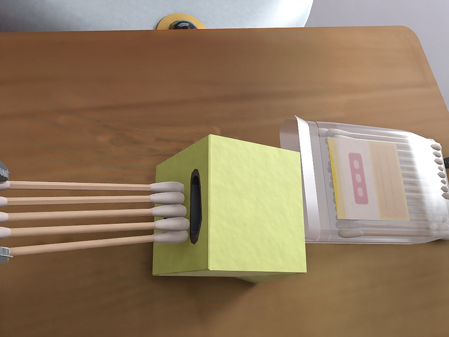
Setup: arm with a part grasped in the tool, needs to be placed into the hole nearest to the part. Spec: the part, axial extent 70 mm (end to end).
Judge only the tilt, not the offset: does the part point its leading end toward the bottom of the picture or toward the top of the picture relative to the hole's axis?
Up
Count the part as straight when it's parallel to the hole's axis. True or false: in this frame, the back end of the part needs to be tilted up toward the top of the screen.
True
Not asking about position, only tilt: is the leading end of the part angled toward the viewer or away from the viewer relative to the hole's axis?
Away
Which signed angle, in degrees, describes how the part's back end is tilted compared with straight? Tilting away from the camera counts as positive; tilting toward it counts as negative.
-10.9°
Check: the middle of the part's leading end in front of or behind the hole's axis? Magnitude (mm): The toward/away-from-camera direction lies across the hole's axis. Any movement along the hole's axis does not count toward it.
0.8 mm behind
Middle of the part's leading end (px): (186, 210)
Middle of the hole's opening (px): (196, 205)
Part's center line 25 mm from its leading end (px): (119, 213)
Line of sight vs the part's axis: 52.8°
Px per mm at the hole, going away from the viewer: 1.4
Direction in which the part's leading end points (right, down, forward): [0.74, 0.04, 0.67]
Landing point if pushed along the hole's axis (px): (194, 211)
